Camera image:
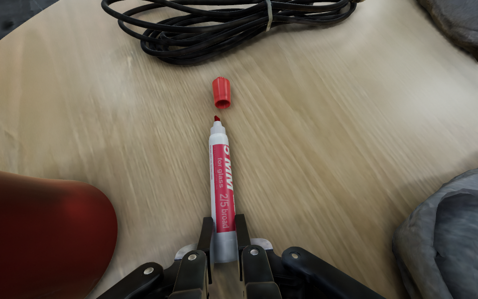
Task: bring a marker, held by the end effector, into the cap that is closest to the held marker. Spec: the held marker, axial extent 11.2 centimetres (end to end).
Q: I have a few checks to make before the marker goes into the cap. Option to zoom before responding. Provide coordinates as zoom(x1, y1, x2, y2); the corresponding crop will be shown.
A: zoom(170, 60, 270, 160)
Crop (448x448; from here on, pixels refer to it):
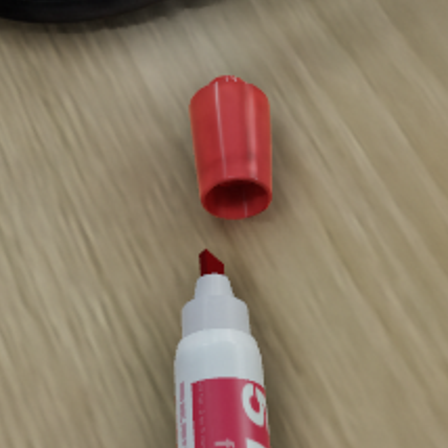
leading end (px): [207, 252]
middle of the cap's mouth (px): [236, 199]
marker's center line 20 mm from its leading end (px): [213, 342]
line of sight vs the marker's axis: 58 degrees
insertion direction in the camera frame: [-0.10, -0.93, 0.36]
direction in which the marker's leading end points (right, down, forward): [-0.10, -0.92, 0.37]
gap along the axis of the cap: 14 mm
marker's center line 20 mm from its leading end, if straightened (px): [213, 343]
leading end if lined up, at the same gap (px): [240, 256]
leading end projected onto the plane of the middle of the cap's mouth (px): [203, 195]
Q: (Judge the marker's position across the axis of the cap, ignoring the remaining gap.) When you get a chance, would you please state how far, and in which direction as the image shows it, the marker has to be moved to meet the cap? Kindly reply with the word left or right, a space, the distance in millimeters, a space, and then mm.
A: right 7 mm
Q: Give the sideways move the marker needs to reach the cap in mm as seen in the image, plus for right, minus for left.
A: +7 mm
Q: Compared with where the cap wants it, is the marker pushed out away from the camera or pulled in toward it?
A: Pulled in
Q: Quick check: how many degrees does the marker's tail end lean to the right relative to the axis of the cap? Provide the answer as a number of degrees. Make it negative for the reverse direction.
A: 0
